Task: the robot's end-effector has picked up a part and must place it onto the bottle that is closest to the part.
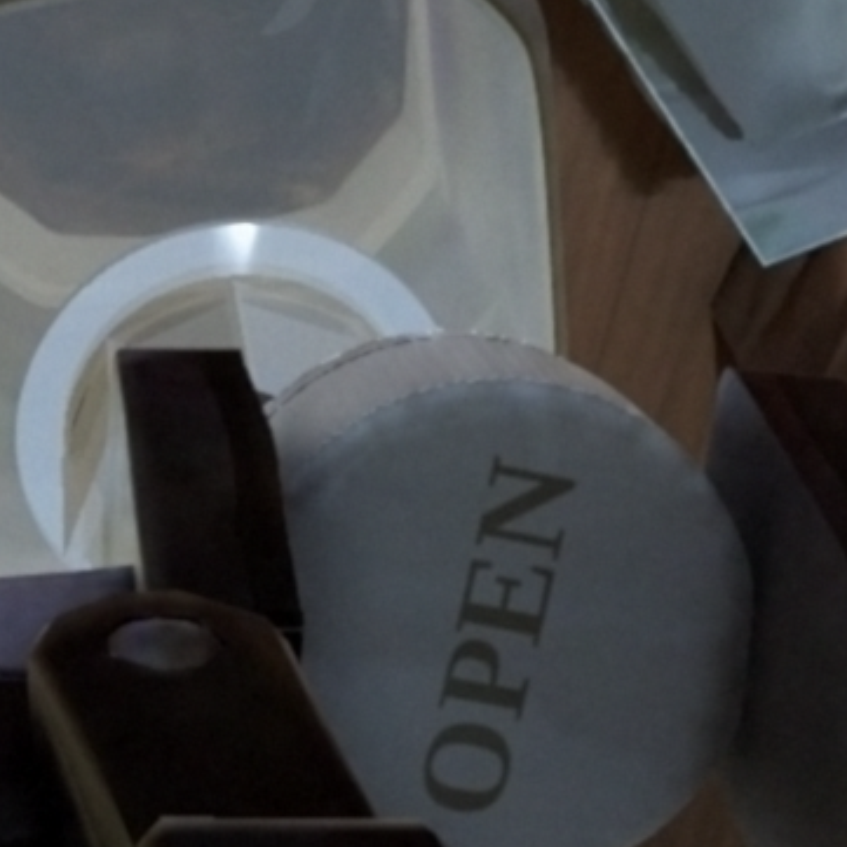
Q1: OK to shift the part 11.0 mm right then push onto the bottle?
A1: No. That move goes the wrong way. Tilt the part's back end 5 deg left and 15 deg away from the camera, pivoting on its leading end. Shift the part 11.0 mm left. Then slide it straight on.

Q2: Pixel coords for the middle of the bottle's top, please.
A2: (257, 545)

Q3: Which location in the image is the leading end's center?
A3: (439, 573)

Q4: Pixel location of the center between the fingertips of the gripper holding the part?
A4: (459, 512)

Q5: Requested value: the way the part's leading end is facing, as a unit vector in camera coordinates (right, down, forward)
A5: [0.04, -0.13, 0.99]

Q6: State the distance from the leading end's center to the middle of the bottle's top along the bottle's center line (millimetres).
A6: 11.1 mm

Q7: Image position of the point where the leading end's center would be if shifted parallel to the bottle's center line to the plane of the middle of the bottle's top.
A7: (417, 503)
